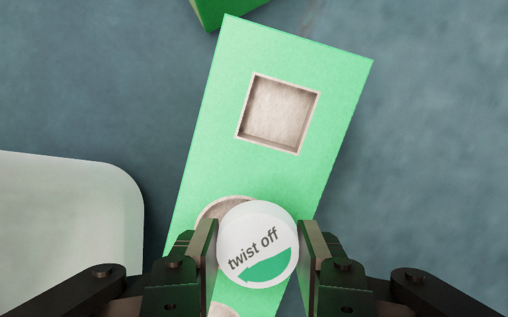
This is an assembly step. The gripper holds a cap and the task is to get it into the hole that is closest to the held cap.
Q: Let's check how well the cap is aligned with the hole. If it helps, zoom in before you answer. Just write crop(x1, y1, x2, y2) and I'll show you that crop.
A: crop(140, 120, 330, 310)
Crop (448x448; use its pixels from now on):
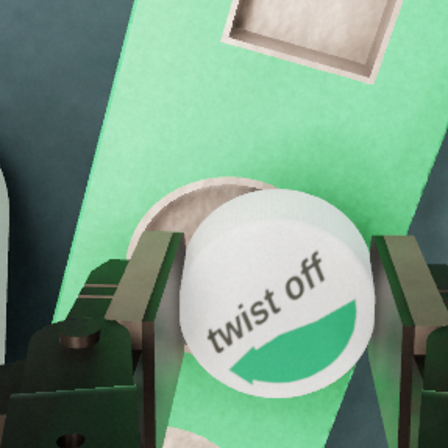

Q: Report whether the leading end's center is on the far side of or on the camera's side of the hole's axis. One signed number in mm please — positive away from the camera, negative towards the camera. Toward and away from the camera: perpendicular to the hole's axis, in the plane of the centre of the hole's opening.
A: -2.1

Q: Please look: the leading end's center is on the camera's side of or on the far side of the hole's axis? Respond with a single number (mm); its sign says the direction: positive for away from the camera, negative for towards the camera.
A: -2.1

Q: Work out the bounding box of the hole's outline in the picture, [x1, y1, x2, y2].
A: [134, 184, 326, 354]

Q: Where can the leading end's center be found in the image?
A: (277, 277)

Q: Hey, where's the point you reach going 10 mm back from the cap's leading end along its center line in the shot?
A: (277, 305)

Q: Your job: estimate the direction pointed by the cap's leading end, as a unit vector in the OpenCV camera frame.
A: [0.01, -0.26, 0.97]

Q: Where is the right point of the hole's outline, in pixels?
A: (326, 275)

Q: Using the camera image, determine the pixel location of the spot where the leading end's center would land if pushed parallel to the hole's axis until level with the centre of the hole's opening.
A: (276, 263)

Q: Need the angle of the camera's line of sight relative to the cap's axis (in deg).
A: 27°

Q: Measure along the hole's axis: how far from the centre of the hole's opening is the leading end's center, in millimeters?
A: 4.9 mm

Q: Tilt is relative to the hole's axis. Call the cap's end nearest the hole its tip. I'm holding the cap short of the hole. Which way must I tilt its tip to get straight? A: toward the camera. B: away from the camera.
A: A

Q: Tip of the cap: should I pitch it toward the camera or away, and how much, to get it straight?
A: Toward, 4°

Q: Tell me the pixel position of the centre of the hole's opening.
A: (230, 272)
